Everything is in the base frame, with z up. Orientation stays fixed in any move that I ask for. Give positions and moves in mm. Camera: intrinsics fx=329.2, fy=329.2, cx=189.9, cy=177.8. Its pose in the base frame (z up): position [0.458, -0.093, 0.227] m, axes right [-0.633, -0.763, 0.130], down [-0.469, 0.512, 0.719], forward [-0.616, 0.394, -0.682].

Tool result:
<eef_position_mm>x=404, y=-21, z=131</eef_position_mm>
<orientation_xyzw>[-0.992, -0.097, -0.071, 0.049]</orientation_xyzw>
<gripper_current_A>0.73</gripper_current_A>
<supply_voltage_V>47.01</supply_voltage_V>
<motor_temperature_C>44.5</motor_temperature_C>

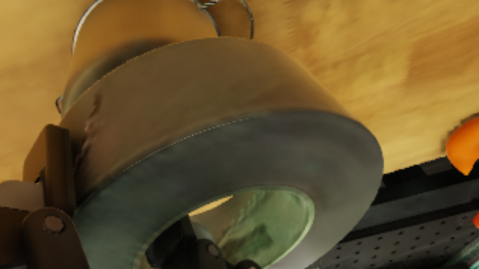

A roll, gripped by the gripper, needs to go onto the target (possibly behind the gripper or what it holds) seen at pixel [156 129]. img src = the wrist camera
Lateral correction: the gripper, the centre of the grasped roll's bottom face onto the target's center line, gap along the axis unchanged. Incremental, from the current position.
x=24, y=2, z=0
